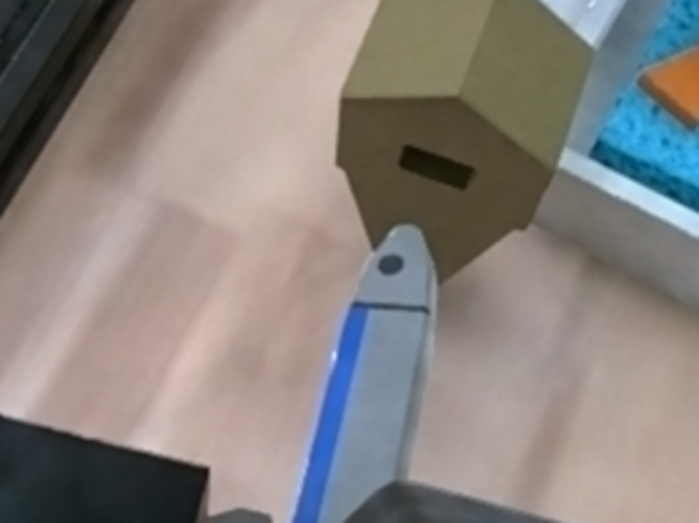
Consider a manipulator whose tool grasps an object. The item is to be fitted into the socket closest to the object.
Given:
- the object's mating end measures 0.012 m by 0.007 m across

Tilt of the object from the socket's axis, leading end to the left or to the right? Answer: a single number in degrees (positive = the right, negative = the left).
-6
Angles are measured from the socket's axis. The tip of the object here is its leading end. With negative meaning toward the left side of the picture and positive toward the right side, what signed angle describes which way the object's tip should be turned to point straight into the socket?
+6°
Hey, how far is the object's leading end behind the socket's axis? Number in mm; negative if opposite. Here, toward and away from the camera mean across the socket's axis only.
-5.7
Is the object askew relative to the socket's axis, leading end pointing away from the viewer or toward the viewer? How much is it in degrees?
12° away
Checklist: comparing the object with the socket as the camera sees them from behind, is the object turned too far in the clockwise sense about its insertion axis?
No
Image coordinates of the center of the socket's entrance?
[437, 168]
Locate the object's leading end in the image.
[410, 237]
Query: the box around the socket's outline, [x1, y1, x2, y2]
[397, 142, 478, 193]
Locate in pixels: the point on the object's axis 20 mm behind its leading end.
[385, 347]
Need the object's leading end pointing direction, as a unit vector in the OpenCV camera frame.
[0.20, -0.85, 0.50]
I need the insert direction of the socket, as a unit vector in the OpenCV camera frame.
[0.33, -0.89, 0.31]
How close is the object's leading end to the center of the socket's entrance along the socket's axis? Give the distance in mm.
16.3 mm
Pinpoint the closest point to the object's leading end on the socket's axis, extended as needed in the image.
[404, 253]
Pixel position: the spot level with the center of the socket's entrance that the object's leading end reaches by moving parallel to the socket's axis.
[443, 149]
